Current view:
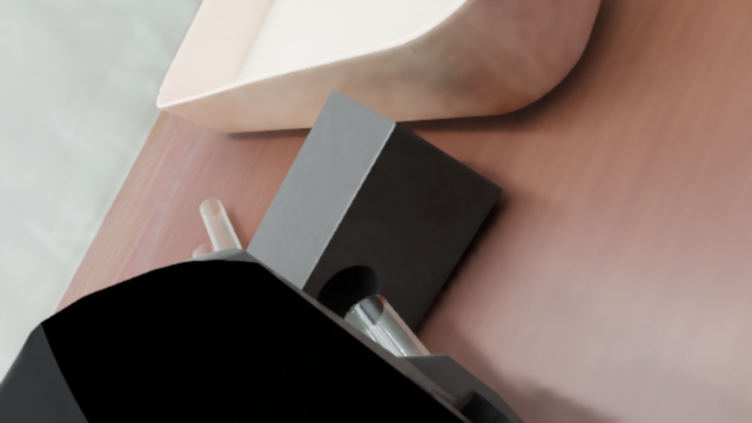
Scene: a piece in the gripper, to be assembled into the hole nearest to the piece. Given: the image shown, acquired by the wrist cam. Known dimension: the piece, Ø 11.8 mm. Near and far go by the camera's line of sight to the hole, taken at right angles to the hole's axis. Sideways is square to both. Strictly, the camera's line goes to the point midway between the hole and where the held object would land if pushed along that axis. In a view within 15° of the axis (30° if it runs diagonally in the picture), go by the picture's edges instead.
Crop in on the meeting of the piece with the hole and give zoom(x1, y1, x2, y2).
zoom(260, 230, 420, 390)
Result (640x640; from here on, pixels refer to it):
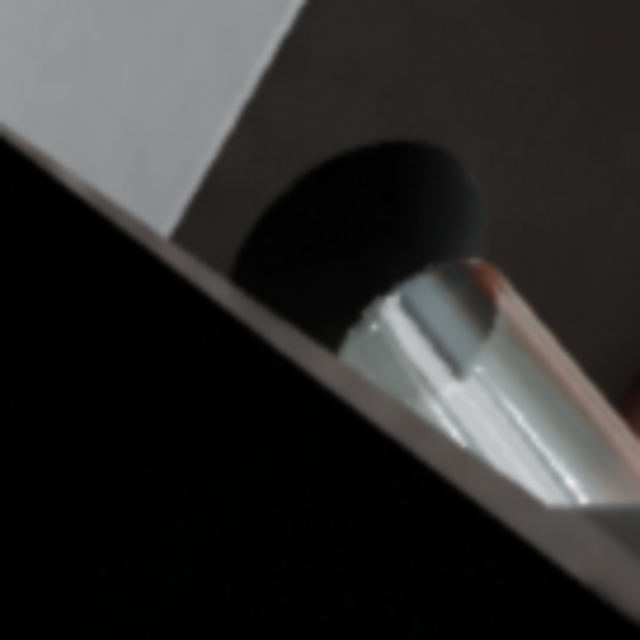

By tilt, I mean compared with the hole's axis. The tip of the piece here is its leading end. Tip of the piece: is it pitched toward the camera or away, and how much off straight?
Toward, 9°

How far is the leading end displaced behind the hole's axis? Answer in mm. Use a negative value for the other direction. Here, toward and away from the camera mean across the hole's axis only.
5

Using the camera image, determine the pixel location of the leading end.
[420, 337]

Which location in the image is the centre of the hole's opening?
[362, 265]

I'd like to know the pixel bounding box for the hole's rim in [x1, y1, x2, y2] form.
[228, 141, 487, 383]

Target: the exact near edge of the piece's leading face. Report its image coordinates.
[385, 290]

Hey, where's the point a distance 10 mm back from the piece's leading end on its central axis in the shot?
[514, 459]

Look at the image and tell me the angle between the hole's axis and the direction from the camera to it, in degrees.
45

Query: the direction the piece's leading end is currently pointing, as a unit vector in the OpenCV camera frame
[-0.53, -0.51, 0.67]

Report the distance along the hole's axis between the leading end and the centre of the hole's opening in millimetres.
2 mm

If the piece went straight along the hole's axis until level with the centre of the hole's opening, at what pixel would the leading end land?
[404, 315]
